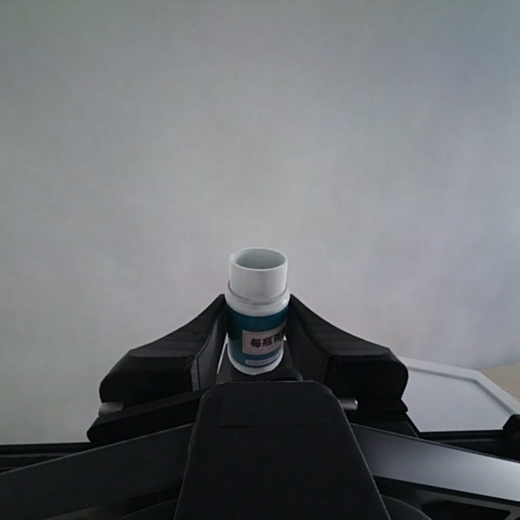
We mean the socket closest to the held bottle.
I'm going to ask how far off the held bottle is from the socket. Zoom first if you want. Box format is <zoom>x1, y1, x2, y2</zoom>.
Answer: <zoom>130, 210, 350, 430</zoom>
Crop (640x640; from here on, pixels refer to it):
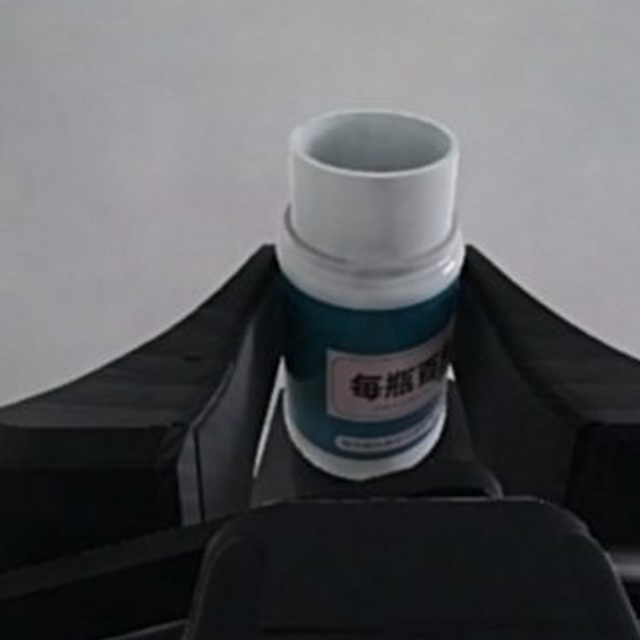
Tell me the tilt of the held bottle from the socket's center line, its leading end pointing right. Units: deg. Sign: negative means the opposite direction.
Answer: -8
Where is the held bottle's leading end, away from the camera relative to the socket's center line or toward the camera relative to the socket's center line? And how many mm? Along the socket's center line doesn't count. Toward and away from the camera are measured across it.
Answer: 0 mm
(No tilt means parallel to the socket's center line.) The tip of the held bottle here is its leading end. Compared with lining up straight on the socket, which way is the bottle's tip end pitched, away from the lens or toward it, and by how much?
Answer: Toward the lens, 6°
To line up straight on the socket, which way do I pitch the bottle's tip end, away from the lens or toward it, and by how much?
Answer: Away from the lens, 6°
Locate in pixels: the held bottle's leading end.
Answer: (364, 407)
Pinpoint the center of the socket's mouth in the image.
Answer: (373, 451)
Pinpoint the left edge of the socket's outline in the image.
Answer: (291, 469)
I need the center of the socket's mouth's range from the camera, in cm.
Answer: 15.3 cm
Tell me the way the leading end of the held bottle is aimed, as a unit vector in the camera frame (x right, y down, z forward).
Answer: [-0.04, 0.92, 0.40]
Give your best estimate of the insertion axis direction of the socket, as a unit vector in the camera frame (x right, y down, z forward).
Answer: [0.08, 0.86, 0.51]
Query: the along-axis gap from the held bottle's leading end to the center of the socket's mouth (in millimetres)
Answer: 19 mm
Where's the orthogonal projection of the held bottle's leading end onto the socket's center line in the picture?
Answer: (366, 406)
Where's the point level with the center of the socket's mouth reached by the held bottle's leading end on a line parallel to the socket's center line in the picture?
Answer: (371, 452)
